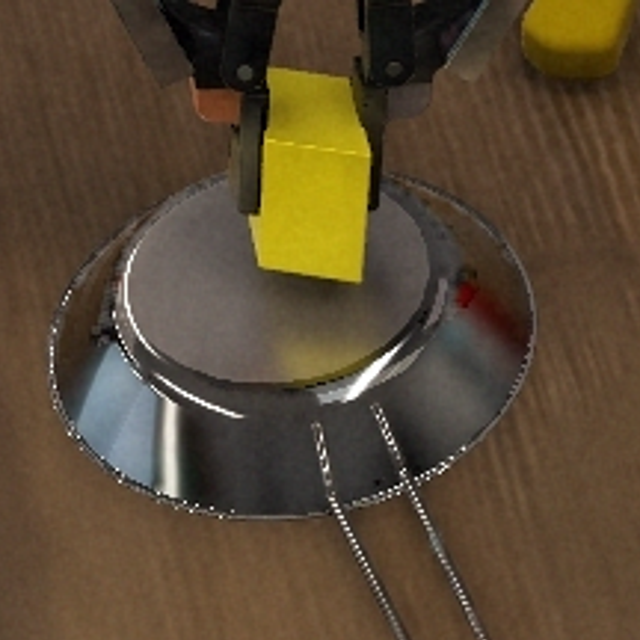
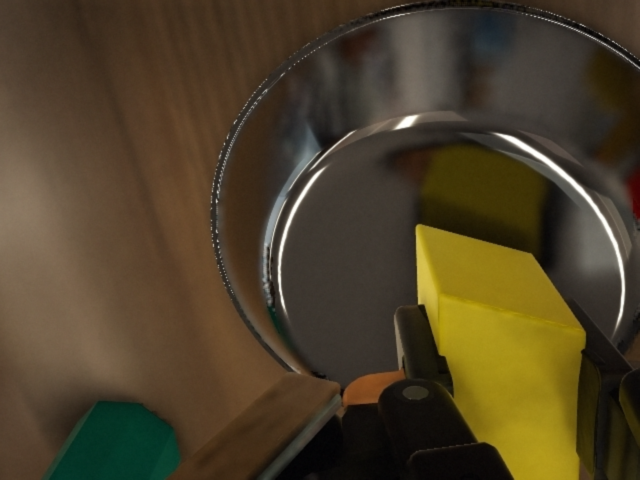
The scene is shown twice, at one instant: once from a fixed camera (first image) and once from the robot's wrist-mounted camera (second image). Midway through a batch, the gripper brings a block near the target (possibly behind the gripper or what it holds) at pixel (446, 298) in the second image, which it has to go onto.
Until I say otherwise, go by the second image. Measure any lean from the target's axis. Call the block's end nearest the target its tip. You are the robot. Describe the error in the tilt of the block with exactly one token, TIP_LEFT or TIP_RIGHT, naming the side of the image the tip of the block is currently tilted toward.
TIP_LEFT

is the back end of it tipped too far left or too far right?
right

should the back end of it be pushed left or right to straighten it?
left

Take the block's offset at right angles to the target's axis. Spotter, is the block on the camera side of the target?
Yes

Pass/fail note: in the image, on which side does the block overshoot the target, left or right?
Right

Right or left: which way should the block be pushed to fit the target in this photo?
It should be pushed to the left.

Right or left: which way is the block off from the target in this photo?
It's off to the right.

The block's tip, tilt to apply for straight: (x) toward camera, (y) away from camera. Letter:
x

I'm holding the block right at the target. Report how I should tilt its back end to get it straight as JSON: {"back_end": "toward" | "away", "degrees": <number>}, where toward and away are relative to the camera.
{"back_end": "away", "degrees": 11}
